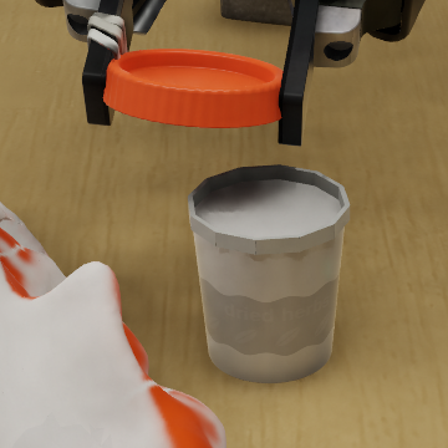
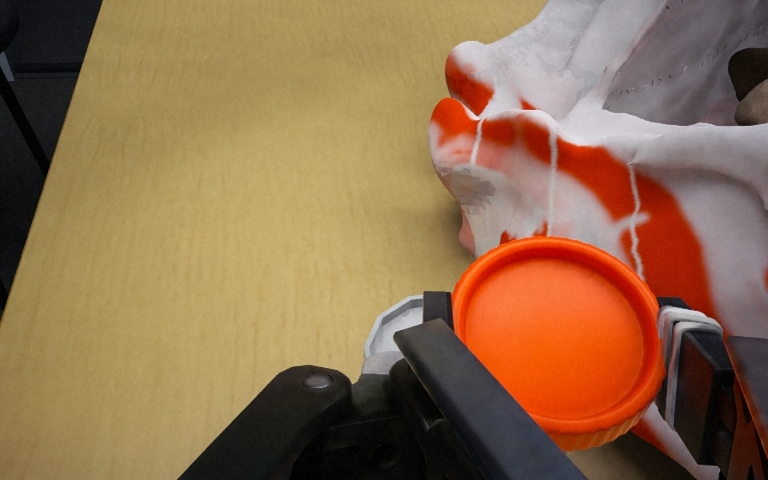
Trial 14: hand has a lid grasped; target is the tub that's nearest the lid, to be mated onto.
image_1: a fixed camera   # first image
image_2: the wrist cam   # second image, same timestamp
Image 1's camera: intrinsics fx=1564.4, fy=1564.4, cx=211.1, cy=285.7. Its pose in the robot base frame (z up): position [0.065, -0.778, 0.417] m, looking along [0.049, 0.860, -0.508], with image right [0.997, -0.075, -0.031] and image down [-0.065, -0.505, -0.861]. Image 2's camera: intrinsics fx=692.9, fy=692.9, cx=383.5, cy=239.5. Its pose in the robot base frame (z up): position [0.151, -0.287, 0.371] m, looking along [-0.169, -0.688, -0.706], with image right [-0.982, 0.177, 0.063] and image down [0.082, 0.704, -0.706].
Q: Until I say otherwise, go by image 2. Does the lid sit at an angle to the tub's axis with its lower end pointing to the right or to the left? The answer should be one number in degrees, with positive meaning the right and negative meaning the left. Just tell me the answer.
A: 1
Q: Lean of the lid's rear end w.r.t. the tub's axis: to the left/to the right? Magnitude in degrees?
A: 1 degree left
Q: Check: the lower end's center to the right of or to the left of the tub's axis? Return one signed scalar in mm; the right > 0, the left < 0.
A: 24.1
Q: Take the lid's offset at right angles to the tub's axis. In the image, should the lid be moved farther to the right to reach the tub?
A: No
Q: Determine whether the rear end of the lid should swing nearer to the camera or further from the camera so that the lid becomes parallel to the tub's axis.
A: further
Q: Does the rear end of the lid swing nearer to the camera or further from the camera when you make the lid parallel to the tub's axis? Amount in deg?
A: 12 degrees further
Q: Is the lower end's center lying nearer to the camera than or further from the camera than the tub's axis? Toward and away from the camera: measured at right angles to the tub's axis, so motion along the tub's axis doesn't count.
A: nearer
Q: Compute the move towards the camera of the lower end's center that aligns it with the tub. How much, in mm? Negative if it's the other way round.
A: -4.9
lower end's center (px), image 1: (194, 104)
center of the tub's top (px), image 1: (268, 200)
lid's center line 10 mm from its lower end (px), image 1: (197, 68)
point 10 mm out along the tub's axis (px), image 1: (267, 168)
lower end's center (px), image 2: (549, 344)
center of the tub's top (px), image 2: (446, 354)
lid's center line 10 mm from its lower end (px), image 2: (556, 325)
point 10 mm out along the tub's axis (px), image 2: (451, 332)
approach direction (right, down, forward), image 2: [-0.06, 0.71, 0.71]
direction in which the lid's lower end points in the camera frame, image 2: [0.03, 0.56, 0.83]
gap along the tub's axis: 23.2 mm
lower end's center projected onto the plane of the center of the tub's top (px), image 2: (529, 397)
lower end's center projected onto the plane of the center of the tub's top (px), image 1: (197, 178)
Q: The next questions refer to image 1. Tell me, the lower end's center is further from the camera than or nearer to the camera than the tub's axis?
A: further
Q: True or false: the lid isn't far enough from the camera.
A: False
